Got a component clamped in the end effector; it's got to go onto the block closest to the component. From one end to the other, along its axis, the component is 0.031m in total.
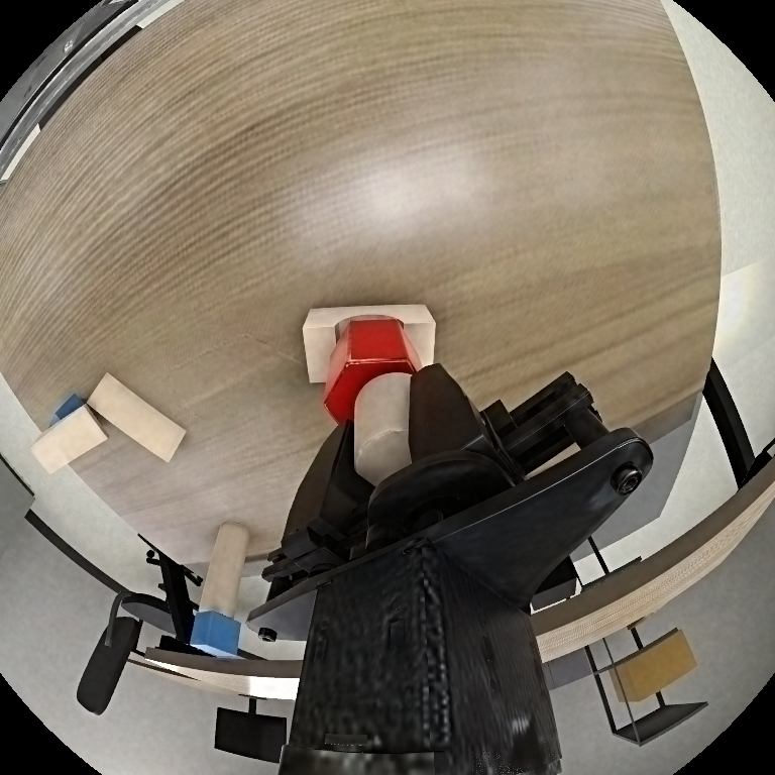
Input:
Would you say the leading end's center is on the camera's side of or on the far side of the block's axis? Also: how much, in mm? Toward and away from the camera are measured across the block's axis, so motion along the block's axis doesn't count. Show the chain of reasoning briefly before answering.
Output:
Leading end at (394, 406), block at (378, 405)
Gap along the axis ≈ 2.9 mm
Pushed straight on, it lands at (394, 402)
Its miss has a component of 1.1 px towards the camera
Scale that way ≈ 2.21 px/mm
Offset = 1.1 / 2.21 = 0.5 mm
Answer: 0.5 mm to the camera's side
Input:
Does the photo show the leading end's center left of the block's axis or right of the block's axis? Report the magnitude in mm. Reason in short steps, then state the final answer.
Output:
Leading end at (394, 406), block at (378, 405)
Gap along the axis ≈ 2.9 mm
Pushed straight on, it lands at (394, 402)
Its miss has a component of 15.7 px right
Scale that way ≈ 2.7 px/mm
Offset = 15.7 / 2.7 = 5.8 mm
Answer: 5.8 mm right
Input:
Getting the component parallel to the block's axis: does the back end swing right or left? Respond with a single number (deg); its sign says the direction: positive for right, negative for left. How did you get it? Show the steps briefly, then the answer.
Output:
Leading end at (394, 406)
30 mm back along its center line: (404, 465)
If it were straight, that would be at (404, 465)
The difference has a component of 0.6 px left
At about 3.42 px/mm, that's 0.6 / 3.42 = 0.2 mm
Its back end leans asin(0.2 / 30) = 0° that way
Answer: 0
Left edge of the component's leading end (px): (355, 411)
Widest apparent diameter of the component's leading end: 80 px
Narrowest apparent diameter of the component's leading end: 65 px
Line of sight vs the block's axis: 35 deg
